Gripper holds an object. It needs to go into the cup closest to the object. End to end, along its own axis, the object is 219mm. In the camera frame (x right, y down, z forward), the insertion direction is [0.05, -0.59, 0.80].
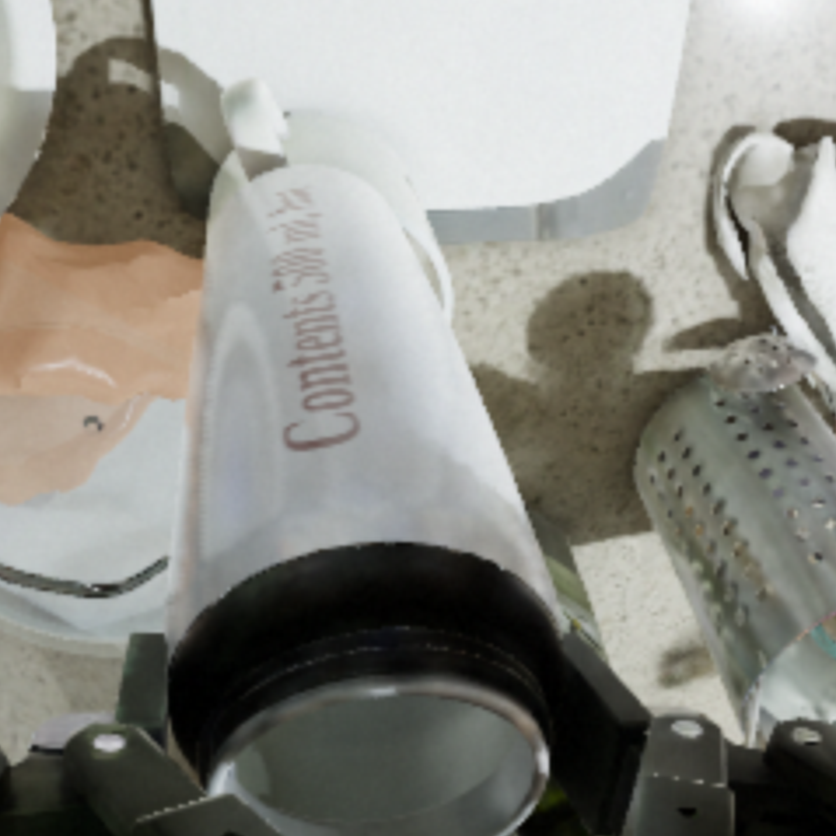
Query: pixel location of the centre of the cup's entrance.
[328, 313]
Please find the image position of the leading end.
[306, 259]
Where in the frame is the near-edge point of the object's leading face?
[292, 165]
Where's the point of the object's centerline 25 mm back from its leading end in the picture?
[311, 287]
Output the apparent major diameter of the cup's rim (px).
232
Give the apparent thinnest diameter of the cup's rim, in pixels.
202
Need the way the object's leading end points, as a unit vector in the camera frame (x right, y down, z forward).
[0.04, -0.54, 0.84]
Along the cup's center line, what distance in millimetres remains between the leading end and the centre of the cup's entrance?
Unclear from this far: about 0 to 11 mm. A closer look would help.
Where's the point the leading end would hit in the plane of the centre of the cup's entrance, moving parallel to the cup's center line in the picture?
[306, 255]
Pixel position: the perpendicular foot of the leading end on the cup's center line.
[328, 318]
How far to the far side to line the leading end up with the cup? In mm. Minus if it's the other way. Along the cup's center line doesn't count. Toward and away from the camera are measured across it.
25
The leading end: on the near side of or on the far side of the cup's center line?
Near side
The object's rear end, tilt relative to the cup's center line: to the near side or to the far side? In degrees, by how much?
4° to the near side
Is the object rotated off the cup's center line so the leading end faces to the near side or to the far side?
Far side
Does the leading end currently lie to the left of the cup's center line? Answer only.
Yes
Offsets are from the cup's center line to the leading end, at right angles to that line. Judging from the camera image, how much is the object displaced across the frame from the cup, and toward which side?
5 mm toward the left
